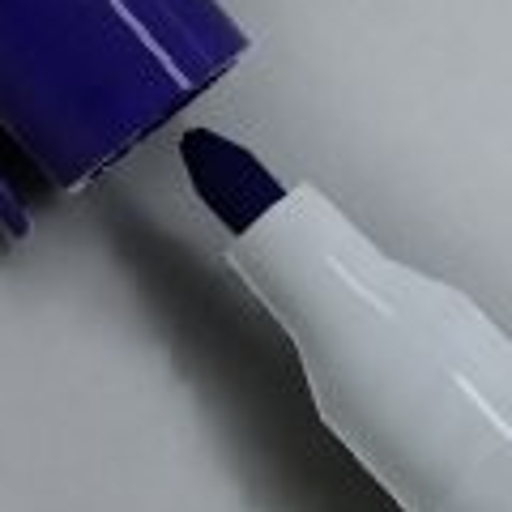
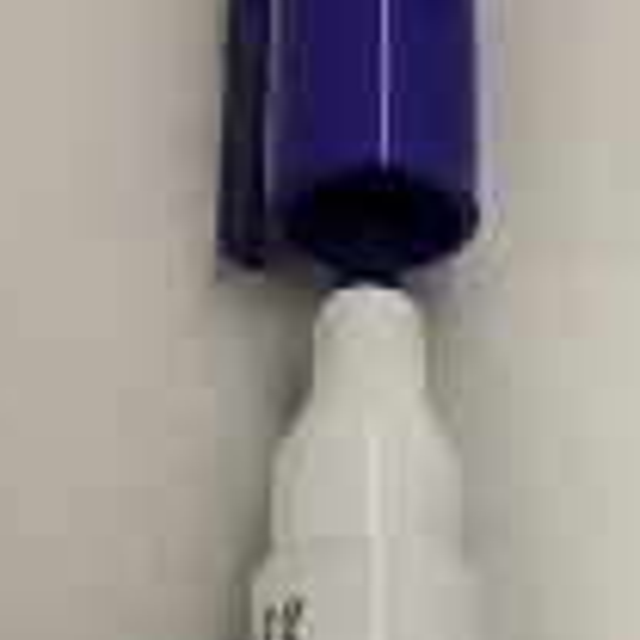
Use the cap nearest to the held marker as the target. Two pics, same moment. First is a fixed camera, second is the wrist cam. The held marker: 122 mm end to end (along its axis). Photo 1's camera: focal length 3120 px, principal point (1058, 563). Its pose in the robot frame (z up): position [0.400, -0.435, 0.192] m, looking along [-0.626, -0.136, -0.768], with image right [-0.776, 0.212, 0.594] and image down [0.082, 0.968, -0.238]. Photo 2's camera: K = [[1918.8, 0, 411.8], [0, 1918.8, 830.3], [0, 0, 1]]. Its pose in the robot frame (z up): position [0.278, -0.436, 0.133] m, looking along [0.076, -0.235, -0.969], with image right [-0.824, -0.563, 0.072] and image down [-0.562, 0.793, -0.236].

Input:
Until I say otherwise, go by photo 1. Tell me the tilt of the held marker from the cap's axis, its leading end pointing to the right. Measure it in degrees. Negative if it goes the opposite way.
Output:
-2
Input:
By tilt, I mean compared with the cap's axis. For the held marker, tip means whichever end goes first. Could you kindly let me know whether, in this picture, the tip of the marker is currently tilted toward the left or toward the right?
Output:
The tip is tilted toward the left.
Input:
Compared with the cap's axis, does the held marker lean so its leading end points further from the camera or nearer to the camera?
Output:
further
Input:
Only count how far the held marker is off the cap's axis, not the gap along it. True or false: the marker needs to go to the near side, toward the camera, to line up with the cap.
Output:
False
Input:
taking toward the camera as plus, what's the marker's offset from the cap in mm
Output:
+1.8 mm
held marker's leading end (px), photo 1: (185, 131)
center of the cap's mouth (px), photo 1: (160, 121)
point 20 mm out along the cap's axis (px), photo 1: (363, 357)
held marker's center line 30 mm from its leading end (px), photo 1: (501, 474)
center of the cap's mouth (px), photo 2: (372, 222)
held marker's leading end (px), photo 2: (370, 226)
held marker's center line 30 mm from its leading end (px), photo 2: (364, 606)
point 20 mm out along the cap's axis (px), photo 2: (370, 476)
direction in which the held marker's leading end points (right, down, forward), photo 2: [0.01, -0.95, 0.32]
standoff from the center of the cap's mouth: 1.5 mm
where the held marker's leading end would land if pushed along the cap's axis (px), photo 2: (370, 207)
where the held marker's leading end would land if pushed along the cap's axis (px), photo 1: (169, 112)
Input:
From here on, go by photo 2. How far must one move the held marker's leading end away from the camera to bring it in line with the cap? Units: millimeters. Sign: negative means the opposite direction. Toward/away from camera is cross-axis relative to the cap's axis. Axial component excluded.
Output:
2.0
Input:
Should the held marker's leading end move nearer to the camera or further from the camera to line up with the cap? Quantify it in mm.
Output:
further, 2.0 mm
